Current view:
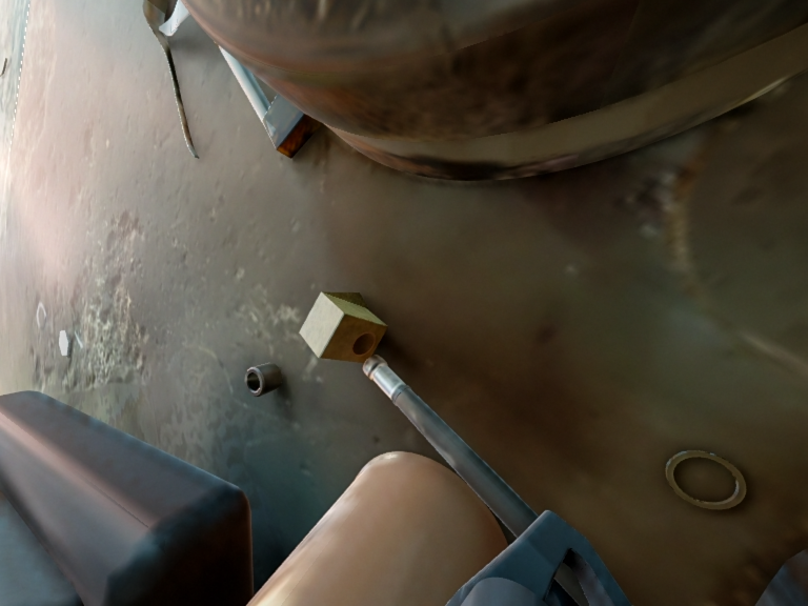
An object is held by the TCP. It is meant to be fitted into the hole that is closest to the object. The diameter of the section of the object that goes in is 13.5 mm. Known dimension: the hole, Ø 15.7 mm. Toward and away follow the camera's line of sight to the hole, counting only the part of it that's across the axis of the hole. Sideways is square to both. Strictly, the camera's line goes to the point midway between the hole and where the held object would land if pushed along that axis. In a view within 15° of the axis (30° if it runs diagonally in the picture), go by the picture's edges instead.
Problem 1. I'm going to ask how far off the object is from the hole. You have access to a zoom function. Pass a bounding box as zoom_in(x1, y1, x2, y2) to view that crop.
zoom_in(320, 330, 430, 440)
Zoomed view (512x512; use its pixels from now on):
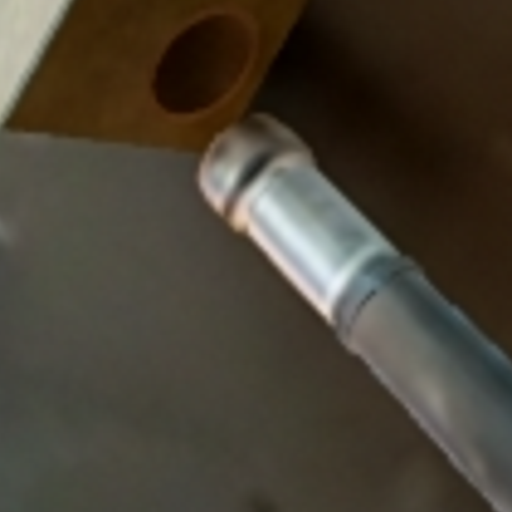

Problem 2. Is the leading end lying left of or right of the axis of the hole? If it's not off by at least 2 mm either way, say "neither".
Left

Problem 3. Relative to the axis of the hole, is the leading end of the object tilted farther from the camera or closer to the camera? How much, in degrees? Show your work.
If it were straight, the object would be seen about 53° from end-on
It's seen about 54° from end-on
Its tail end leans 54 - 53 = 1° farther from the camera, so its leading end points closer to the camera
=> 1° closer

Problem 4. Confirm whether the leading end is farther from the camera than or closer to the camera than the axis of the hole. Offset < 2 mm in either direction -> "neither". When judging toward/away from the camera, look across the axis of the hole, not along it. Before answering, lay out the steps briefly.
Leading end at (235, 151), hole at (203, 64)
Gap along the axis ≈ 9.9 mm
Pushed straight in, it lands at (196, 110)
Its miss has a component of 26.4 px farther from the camera
Scale that way ≈ 4.68 px/mm
Offset = 26.4 / 4.68 = 5.6 mm
=> Farther

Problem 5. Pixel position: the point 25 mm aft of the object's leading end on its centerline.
(352, 274)

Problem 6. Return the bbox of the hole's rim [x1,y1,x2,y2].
[152, 14, 252, 114]

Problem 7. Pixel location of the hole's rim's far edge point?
(229, 91)

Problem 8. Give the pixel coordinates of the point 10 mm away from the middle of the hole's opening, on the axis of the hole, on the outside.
(245, 105)

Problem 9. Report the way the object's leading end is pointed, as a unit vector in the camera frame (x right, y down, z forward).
[-0.64, -0.44, 0.63]
